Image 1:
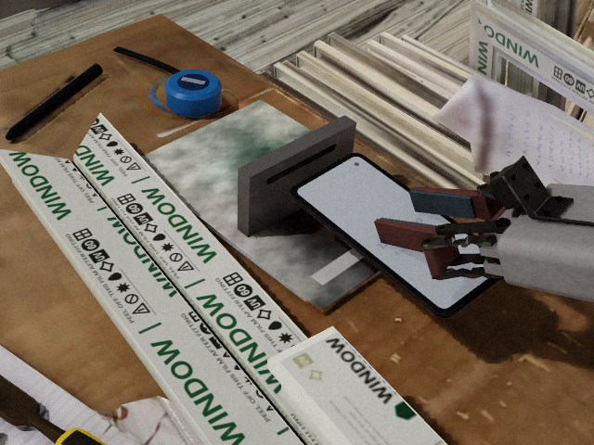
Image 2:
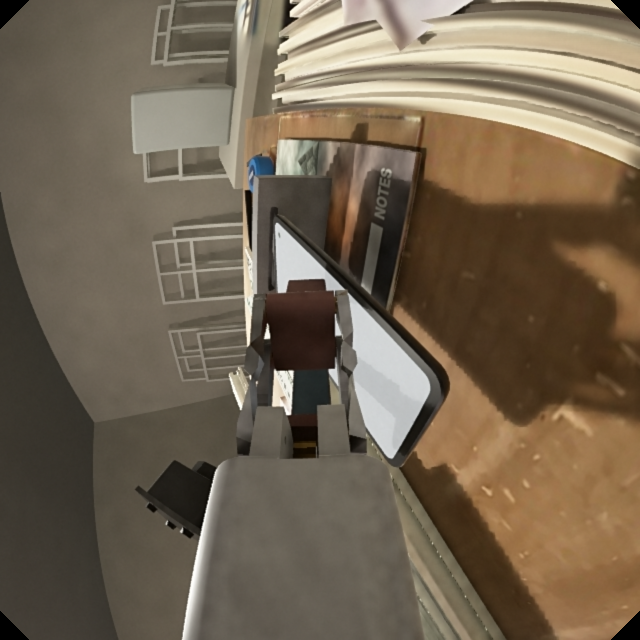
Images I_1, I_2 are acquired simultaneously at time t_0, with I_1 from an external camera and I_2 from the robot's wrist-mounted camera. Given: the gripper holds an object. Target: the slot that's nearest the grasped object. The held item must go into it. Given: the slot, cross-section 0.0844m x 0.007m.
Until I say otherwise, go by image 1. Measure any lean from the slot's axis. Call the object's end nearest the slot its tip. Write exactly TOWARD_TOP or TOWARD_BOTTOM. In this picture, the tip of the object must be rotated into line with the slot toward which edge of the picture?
TOWARD_BOTTOM
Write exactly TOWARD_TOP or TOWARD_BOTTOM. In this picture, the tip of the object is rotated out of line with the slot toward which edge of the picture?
TOWARD_TOP
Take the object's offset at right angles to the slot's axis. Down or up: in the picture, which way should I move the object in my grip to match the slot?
down
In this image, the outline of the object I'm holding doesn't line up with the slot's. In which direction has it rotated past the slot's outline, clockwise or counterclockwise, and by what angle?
Counterclockwise, 5°.
